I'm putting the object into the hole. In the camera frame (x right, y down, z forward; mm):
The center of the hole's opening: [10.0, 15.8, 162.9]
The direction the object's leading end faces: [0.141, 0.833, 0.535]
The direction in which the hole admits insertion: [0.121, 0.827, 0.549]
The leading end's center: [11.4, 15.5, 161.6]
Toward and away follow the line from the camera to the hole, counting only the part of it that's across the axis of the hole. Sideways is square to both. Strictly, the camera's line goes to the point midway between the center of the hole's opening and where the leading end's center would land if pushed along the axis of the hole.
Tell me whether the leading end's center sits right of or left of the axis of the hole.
Right
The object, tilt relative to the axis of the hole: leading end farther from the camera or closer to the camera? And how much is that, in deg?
Closer, 1°
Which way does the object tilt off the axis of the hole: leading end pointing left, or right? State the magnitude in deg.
Right, 1°
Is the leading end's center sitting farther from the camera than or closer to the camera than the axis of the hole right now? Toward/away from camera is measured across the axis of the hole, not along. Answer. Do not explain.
Closer
